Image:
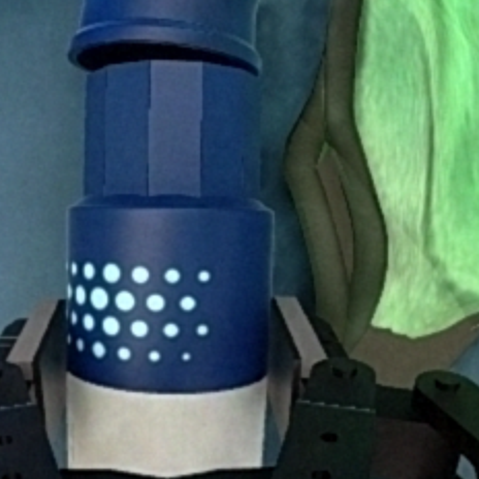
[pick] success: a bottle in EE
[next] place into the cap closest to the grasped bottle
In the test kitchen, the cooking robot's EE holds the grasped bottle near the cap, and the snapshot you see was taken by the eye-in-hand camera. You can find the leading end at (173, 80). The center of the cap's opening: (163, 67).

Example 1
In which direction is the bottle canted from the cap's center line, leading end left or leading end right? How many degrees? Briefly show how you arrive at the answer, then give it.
Leading end at (173, 80)
50 mm back along its center line: (168, 288)
If it were straight, that would be at (152, 287)
The difference has a component of 15.9 px right
At about 4.19 px/mm, that's 15.9 / 4.19 = 3.8 mm
Its rear end leans asin(3.8 / 50) = 4° that way, so its leading end points left
Final answer: 4° left

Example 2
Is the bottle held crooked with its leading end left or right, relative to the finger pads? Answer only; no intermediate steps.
Right

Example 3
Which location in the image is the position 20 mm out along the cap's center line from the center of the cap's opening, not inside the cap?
(155, 146)

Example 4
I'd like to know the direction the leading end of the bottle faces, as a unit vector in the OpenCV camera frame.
[0.02, -0.99, -0.15]

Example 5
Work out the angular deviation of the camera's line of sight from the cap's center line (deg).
77

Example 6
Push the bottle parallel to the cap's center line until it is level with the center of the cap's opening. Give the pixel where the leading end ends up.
(174, 63)
